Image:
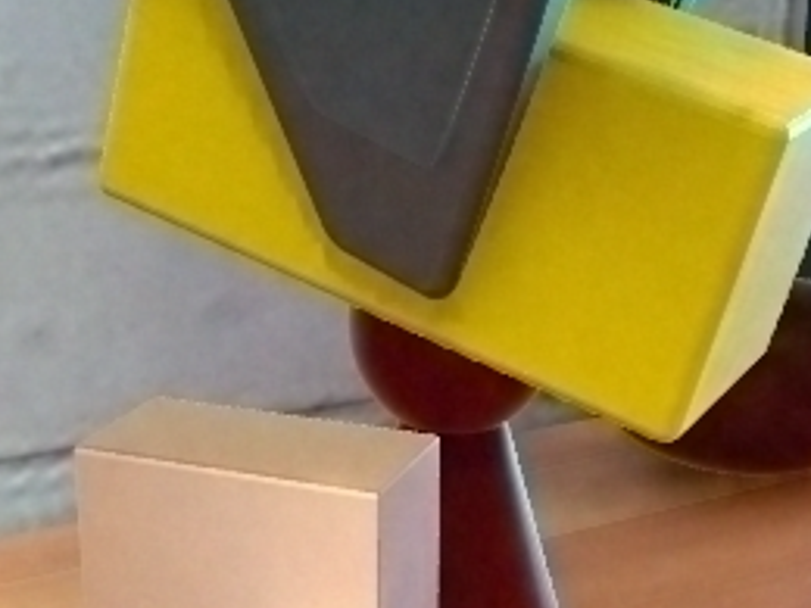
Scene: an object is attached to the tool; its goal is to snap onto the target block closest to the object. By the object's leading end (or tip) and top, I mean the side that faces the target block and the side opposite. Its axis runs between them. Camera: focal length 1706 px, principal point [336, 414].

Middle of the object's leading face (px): [430, 276]
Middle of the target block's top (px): [254, 440]
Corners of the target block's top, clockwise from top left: [66, 447], [149, 394], [439, 433], [377, 493]
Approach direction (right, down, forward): [0.01, 0.94, 0.33]
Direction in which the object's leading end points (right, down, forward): [-0.23, 0.87, 0.44]
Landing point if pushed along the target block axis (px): [429, 390]
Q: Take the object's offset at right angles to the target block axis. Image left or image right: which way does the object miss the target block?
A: Image right
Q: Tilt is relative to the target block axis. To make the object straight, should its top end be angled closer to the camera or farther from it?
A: It should be angled farther from the camera.
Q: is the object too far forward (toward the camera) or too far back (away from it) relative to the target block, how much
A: too far back, 13.6 mm
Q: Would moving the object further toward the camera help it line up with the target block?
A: Yes
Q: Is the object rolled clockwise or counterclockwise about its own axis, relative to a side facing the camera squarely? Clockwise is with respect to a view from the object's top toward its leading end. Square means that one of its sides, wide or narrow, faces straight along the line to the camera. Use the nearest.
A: Clockwise
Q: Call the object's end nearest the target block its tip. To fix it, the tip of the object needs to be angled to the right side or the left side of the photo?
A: It needs to be angled to the right side.
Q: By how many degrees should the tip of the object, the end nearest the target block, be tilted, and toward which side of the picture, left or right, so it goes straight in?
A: 14° to the right
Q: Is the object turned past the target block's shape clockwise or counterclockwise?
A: clockwise
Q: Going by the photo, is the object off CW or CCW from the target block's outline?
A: It's off 6° CW.
